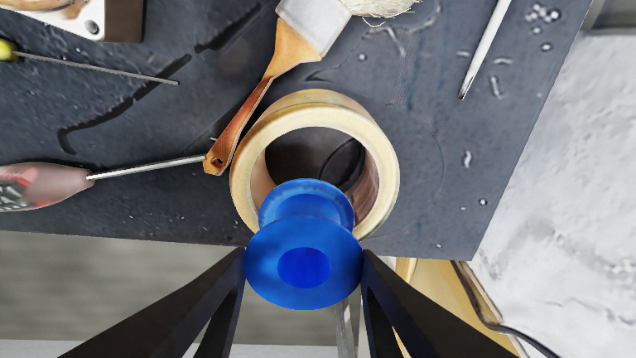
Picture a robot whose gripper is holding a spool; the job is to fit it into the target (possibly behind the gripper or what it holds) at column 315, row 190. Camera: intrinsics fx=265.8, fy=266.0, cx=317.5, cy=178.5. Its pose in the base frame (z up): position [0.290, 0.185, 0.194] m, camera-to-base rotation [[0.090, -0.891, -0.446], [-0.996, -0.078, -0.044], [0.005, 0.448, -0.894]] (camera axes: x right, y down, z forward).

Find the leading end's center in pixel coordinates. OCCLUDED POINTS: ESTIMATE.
(306, 220)

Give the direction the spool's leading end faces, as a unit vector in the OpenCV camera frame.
[-0.02, -0.44, 0.90]

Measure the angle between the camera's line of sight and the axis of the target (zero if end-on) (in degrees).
29

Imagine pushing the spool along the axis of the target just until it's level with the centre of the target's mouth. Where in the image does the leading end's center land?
(308, 194)

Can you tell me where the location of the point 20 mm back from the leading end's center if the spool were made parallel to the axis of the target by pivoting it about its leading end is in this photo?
(305, 246)

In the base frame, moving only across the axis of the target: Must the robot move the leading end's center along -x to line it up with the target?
no

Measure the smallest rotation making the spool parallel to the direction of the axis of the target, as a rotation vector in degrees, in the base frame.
[-1, -1, 0]

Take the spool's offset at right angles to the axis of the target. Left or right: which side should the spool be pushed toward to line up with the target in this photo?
right

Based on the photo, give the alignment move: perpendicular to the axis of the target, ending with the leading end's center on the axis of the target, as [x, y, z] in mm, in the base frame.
[3.7, -4.1, 0.0]

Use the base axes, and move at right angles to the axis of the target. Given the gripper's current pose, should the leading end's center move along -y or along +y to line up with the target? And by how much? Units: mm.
4 mm -y

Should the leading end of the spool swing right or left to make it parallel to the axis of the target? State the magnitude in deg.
1 degree right

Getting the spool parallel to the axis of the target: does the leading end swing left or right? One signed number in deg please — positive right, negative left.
1

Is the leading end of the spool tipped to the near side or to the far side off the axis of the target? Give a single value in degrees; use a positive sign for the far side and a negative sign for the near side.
1

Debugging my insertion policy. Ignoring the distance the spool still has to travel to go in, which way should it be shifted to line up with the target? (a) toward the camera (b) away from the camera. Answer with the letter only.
a

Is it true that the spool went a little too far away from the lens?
Yes
